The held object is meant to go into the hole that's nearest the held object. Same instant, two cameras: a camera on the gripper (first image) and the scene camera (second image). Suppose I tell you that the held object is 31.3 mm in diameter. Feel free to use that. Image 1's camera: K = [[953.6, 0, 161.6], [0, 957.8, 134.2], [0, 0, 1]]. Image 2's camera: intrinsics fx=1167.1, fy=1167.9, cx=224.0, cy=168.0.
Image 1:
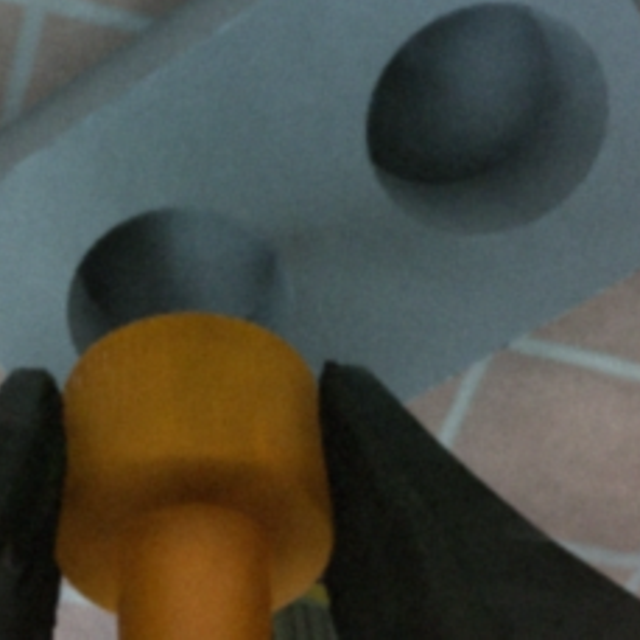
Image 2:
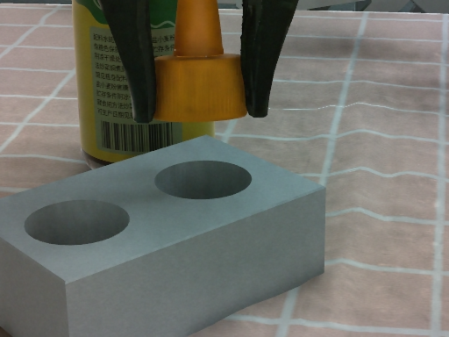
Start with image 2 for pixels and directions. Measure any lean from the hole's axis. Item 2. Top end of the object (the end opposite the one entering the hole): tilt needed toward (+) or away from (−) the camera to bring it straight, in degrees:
14°

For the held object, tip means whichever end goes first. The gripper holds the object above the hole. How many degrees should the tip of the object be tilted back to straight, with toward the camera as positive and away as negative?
-14°
